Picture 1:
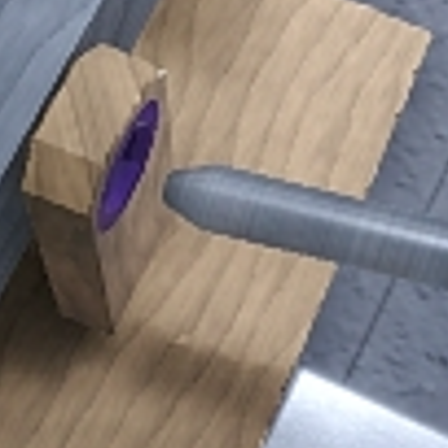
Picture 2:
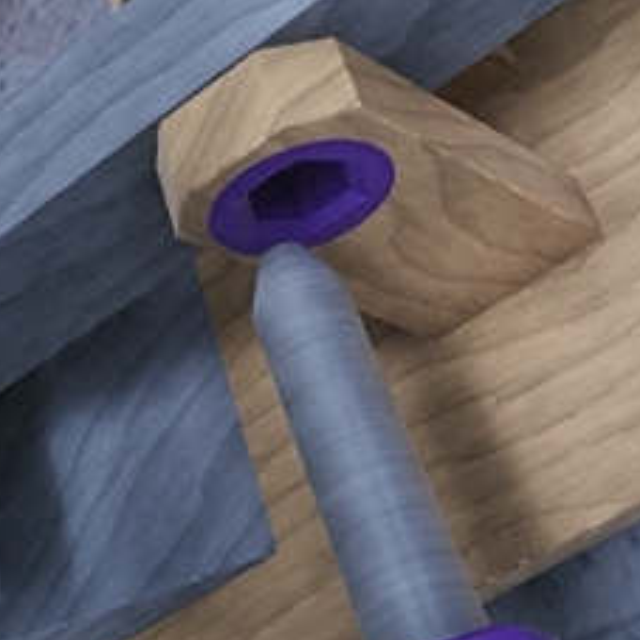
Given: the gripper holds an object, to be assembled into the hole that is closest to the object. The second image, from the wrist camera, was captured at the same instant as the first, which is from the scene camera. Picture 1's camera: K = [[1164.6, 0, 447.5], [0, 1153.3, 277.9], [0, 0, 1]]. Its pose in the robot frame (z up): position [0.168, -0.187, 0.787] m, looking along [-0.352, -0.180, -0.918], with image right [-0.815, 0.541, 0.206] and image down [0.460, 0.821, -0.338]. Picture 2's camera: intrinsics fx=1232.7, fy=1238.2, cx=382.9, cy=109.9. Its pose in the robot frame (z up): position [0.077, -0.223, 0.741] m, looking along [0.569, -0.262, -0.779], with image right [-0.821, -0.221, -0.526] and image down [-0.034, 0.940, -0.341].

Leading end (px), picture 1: (167, 187)
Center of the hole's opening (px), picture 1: (127, 165)
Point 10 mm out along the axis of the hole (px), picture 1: (206, 197)
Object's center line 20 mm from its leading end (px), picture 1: (337, 228)
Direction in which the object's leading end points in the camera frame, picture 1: [-0.97, -0.24, 0.00]
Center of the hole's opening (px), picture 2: (303, 197)
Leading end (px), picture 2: (282, 257)
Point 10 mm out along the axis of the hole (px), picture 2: (338, 295)
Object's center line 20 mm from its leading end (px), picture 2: (361, 463)
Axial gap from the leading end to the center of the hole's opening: 6.0 mm
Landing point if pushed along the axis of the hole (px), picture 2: (262, 198)
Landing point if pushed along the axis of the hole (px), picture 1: (118, 167)

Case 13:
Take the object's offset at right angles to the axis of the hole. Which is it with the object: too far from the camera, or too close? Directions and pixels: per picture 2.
Too close to the camera, 2.1 mm.

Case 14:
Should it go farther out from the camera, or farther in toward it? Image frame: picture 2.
Farther out from the camera, 2.1 mm.

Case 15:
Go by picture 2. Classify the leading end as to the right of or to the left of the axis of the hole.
Left

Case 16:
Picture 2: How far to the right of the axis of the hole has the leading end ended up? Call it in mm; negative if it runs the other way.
-3.4

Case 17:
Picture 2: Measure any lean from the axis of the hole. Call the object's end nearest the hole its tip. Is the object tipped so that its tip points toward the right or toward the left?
Its tip points toward the left.

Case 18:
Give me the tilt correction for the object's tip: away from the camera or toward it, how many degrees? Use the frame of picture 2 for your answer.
Toward the camera, 9°

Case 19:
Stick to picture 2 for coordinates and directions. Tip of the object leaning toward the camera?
No
